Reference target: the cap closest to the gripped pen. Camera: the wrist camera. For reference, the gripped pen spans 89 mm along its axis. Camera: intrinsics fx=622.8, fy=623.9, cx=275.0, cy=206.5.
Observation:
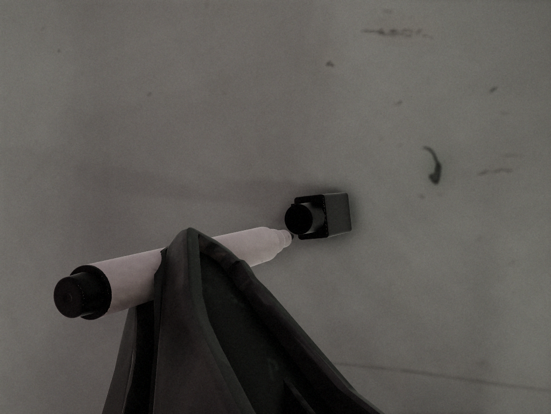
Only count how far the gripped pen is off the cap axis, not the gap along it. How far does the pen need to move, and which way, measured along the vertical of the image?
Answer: 4.5 mm toward the top
